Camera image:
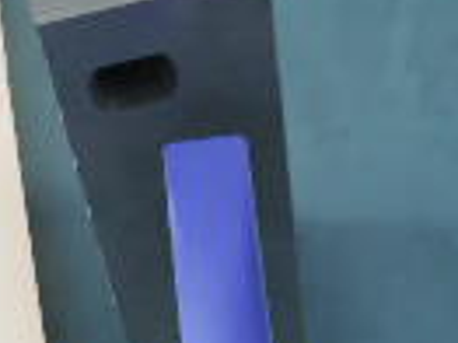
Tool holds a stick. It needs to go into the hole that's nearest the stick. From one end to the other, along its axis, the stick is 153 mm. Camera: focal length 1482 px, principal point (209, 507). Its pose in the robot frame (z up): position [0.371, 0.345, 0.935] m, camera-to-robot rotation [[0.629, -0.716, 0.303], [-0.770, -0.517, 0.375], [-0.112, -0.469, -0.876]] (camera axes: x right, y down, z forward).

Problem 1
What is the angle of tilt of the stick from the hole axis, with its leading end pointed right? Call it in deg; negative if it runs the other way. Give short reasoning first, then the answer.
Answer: Leading end at (203, 141)
10 mm back along its center line: (213, 221)
If it were straight, that would be at (224, 217)
The difference has a component of 12.1 px left
At about 10.33 px/mm, that's 12.1 / 10.33 = 1.2 mm
Its back end leans asin(1.2 / 10) = 7° that way, so its leading end points right
Answer: 7
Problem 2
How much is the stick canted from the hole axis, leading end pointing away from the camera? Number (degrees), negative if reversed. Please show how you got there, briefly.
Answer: If it were straight, the stick would be seen about 48° from end-on
It's seen about 50° from end-on
Its back end leans 50 - 48 = 2° away from the camera, so its leading end points towards the camera
Answer: -2
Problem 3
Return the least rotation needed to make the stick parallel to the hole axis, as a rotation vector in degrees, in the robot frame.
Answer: [-2, 1, 7]
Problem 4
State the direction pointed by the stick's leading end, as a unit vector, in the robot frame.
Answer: [0.72, 0.70, 0.04]
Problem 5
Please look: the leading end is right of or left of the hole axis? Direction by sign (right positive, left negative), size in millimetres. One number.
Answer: 5.4
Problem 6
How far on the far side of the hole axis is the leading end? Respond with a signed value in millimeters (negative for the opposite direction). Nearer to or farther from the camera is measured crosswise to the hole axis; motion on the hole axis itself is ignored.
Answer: 2.8
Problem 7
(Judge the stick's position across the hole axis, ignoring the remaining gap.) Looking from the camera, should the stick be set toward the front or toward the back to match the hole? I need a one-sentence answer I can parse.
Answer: It should be set toward the front.
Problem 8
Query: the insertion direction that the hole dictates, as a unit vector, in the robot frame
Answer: [0.63, 0.78, 0.00]
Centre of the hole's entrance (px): (133, 83)
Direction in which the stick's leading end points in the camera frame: [-0.09, -0.89, 0.44]
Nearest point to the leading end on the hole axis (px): (146, 136)
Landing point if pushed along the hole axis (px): (189, 88)
